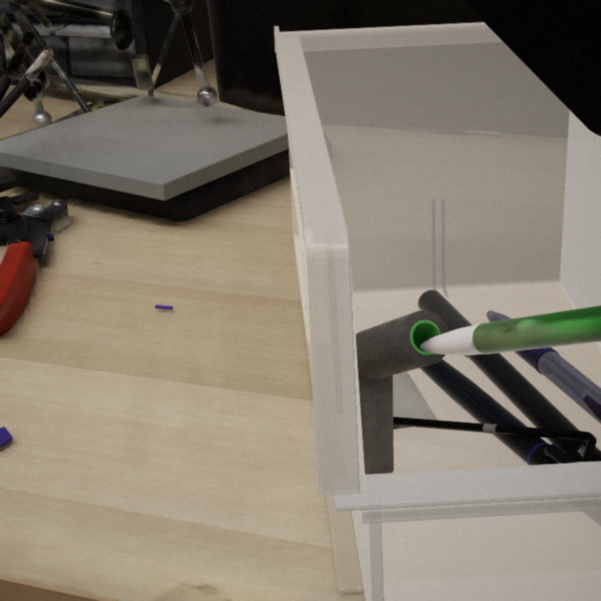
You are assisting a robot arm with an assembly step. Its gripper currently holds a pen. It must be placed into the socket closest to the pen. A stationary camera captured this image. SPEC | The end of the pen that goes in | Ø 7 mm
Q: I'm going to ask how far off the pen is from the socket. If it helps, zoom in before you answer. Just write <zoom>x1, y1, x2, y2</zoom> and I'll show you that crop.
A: <zoom>370, 280, 500, 410</zoom>
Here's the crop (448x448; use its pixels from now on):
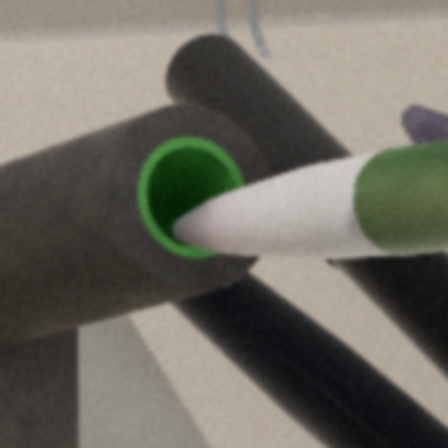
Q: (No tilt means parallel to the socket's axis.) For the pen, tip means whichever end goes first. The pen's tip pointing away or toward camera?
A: toward
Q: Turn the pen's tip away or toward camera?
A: away
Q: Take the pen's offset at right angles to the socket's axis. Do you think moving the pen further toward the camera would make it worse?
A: Yes
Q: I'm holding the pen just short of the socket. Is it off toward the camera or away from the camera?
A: It's off toward the camera.
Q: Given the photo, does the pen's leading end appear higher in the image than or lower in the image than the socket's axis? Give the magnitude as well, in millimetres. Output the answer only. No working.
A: lower, 2 mm
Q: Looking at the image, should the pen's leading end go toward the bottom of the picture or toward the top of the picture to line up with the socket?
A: up
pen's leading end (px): (176, 231)
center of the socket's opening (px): (192, 197)
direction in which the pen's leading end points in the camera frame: [-0.47, 0.11, 0.88]
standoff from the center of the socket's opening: 2 mm
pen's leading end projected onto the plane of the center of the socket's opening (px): (164, 234)
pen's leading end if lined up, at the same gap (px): (205, 193)
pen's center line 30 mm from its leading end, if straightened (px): (350, 179)
